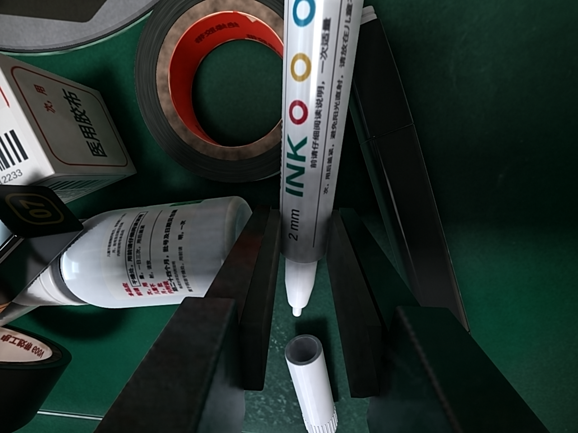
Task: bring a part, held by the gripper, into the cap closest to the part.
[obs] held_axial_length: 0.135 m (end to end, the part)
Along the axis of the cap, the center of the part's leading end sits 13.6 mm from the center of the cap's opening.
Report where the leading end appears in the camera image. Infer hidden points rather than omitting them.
[296, 314]

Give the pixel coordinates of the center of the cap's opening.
[303, 348]

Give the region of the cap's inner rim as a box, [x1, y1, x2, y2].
[289, 337, 317, 361]

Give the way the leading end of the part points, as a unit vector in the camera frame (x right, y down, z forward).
[-0.04, 0.85, 0.52]

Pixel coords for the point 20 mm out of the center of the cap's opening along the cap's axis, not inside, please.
[292, 306]

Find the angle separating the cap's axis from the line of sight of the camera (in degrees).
44°

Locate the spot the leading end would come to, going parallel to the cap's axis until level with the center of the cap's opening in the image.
[303, 342]

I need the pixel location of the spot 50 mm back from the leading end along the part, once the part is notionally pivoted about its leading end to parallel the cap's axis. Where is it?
[265, 188]

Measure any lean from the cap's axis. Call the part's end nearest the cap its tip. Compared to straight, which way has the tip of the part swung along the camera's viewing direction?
Away from the camera

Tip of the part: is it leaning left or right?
Left.

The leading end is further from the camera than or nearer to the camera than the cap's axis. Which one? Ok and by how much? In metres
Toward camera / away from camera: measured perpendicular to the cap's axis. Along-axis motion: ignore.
Further, 0.0031 m
